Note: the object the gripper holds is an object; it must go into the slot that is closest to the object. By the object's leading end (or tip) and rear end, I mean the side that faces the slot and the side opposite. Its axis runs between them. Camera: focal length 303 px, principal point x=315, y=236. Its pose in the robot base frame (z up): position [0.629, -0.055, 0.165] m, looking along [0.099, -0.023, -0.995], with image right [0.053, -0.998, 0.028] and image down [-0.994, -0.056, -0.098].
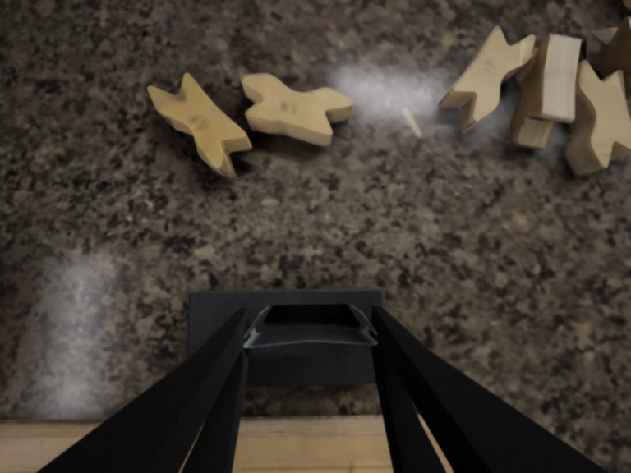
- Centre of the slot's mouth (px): x=310, y=317
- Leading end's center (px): x=310, y=319
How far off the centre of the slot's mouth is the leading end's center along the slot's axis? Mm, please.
Unclear when looking along the axis: about 11 to 27 mm. A look from the side would help.
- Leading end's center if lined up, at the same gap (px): x=310, y=325
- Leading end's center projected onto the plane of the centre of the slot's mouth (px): x=309, y=312
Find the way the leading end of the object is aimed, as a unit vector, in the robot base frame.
[-0.03, 0.00, -1.00]
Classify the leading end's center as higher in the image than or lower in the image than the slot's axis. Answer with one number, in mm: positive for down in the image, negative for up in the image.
-2.5
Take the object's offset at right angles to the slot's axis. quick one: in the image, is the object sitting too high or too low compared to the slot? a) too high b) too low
a
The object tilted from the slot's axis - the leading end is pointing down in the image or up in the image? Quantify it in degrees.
1 deg down
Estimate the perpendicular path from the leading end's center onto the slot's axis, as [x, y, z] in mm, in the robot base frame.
[-2.5, -0.2, 0.0]
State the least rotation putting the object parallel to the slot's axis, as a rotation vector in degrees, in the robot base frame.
[0, -1, 0]
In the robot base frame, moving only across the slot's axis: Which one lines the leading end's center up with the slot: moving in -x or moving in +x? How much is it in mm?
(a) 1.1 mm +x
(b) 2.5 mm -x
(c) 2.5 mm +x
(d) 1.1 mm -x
b
